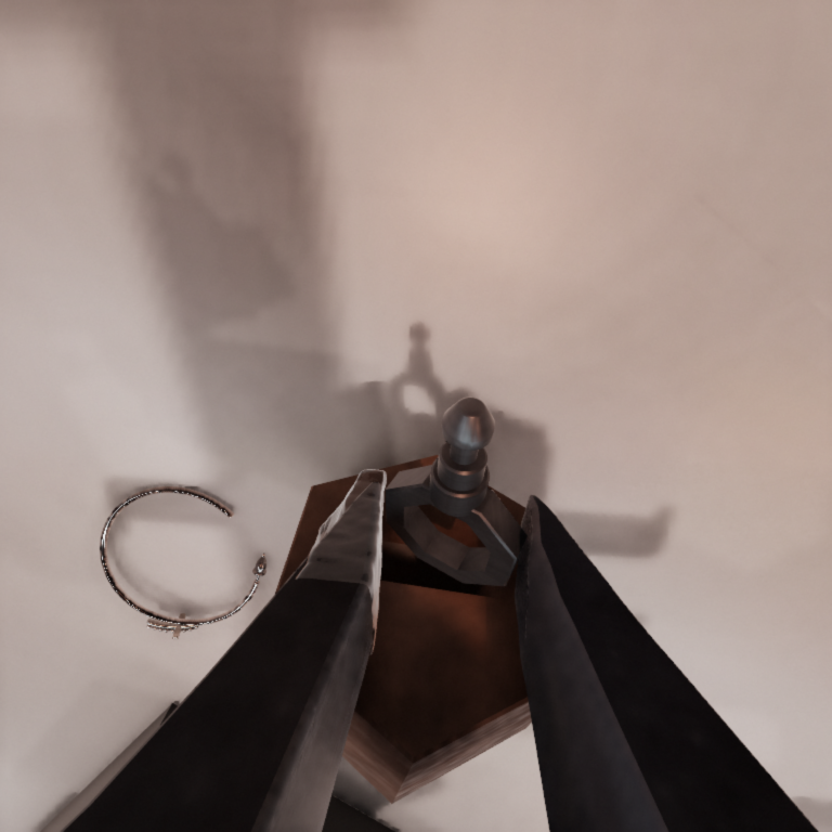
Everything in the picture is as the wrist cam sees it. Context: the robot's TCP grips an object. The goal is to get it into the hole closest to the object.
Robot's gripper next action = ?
Swing the object's rear end 4° right and 7° away from the camera, pivoting on its leading end. Turn it 25° counterclockwise, as seen from its rear end. Move the object 3 mm left and 2 mm away from the camera. Then guide it straight in.

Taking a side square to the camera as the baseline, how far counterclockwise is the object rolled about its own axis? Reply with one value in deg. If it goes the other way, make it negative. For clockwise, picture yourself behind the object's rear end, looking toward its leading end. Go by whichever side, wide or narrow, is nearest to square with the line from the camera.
-19

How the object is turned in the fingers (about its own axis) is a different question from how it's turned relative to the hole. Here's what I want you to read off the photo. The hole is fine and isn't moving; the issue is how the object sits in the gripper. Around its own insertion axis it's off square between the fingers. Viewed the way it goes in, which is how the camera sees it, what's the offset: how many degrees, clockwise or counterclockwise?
27 degrees clockwise

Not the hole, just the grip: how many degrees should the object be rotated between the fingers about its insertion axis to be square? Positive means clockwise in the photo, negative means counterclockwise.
-27°

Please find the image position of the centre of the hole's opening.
(428,567)

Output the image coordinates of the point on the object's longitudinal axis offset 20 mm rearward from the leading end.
(457,491)

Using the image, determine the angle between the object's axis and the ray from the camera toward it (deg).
27°

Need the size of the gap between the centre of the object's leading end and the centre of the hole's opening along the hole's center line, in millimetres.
8 mm

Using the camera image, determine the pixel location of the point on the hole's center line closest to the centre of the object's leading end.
(435,544)

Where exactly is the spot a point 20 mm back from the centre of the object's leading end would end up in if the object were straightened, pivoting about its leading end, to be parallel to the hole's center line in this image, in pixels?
(471,482)

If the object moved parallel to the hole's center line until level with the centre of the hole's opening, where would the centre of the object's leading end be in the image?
(438,582)
